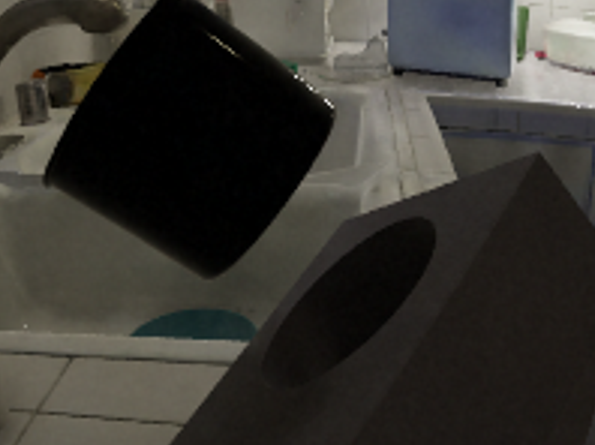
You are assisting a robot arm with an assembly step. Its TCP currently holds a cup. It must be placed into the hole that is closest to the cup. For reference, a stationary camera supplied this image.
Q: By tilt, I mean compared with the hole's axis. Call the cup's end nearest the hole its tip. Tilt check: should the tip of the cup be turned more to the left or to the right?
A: left
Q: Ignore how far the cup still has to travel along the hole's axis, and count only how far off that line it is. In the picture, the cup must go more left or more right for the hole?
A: More left
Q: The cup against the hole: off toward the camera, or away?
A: away
